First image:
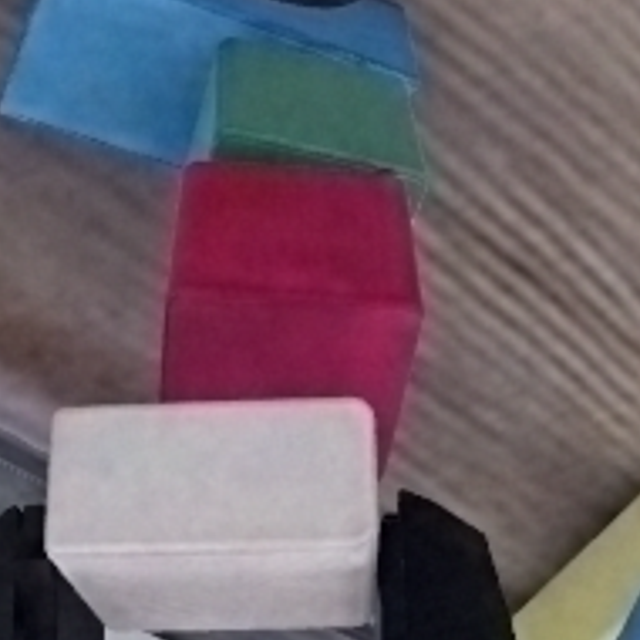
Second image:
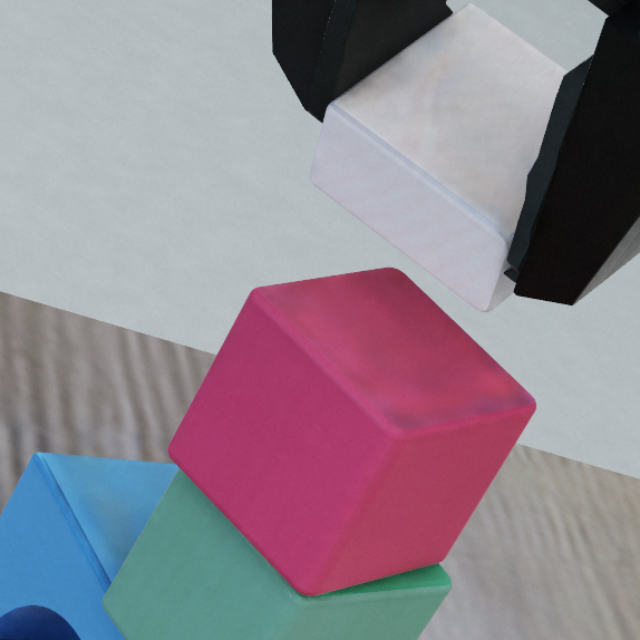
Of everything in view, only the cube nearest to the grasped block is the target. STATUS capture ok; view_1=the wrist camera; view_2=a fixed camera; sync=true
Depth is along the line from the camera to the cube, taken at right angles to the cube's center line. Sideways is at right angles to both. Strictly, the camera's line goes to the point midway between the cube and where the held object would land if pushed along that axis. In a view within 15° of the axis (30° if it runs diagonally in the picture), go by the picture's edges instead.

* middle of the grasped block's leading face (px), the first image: [225, 455]
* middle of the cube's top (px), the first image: [283, 399]
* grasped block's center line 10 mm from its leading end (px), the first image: [224, 547]
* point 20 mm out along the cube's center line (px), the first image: [286, 523]
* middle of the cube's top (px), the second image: [400, 343]
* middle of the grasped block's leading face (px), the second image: [464, 195]
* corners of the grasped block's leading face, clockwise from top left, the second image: [303, 182], [445, 76], [624, 207], [485, 321]
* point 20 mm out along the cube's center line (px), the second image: [472, 223]
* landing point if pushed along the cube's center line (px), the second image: [401, 301]
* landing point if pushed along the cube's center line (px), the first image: [227, 345]

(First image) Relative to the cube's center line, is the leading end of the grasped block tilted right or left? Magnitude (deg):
0°

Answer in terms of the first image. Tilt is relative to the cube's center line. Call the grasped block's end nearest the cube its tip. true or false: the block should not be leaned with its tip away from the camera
false

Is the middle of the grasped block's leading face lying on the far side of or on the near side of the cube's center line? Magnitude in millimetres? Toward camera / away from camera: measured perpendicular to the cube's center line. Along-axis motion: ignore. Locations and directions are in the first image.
near side, 8.4 mm

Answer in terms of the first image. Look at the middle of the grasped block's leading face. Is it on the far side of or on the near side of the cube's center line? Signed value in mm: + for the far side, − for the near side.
-8.4

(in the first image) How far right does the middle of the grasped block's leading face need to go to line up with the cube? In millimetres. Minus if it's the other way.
6.5

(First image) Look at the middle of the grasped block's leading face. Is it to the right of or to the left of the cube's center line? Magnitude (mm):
left, 6.5 mm

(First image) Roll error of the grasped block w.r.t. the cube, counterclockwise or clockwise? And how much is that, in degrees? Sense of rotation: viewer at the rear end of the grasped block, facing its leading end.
counterclockwise, 10°
